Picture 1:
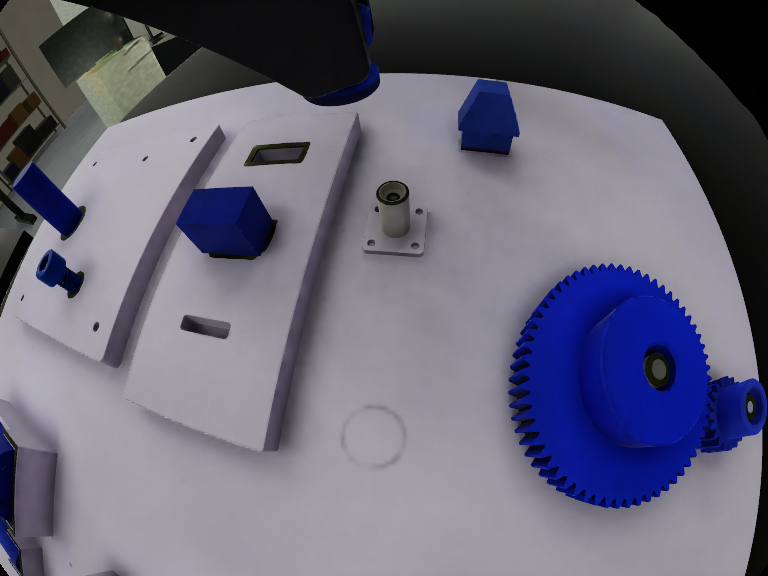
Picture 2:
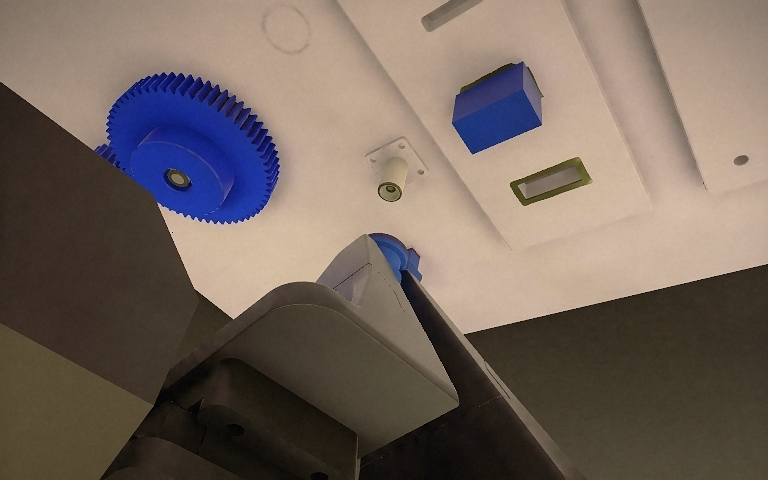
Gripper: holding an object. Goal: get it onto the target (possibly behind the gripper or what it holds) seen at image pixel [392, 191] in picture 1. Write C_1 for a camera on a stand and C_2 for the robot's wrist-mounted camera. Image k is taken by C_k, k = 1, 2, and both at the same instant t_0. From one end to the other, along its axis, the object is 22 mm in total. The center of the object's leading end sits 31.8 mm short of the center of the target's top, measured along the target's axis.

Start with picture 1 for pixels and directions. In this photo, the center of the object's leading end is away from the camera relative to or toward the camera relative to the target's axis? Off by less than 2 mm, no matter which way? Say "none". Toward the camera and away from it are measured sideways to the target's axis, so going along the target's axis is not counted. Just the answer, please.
none
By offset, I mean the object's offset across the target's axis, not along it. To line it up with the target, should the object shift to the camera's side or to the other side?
the other side
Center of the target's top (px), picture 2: (389, 193)
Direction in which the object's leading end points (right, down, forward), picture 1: [0.08, 0.43, 0.90]
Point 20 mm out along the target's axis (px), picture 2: (378, 234)
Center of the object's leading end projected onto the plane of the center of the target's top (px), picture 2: (401, 179)
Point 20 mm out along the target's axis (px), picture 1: (385, 127)
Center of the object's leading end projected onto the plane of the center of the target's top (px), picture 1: (364, 198)
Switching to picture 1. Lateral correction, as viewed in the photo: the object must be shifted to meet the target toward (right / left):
Right
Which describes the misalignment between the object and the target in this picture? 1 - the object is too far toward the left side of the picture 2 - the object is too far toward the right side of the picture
1
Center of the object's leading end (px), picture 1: (341, 87)
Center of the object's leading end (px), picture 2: (383, 249)
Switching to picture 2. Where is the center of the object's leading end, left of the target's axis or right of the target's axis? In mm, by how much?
Right, 2.6 mm
